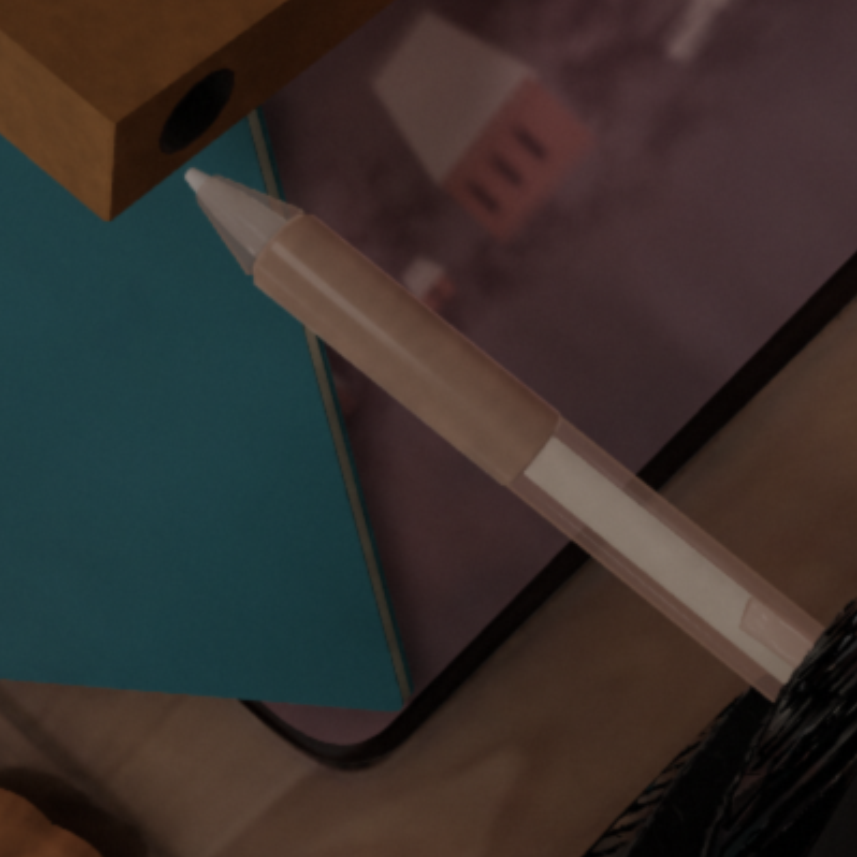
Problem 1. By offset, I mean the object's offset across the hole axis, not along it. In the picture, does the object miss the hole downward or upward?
It misses downward in the picture.
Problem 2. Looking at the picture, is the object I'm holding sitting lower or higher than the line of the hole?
lower
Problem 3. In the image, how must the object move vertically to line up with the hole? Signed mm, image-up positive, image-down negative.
+6.2 mm
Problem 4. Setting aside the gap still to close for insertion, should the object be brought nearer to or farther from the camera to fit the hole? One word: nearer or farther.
farther
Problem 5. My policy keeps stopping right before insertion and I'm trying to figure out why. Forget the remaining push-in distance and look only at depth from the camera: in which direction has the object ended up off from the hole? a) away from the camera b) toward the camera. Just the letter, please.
b
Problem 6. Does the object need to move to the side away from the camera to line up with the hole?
Yes
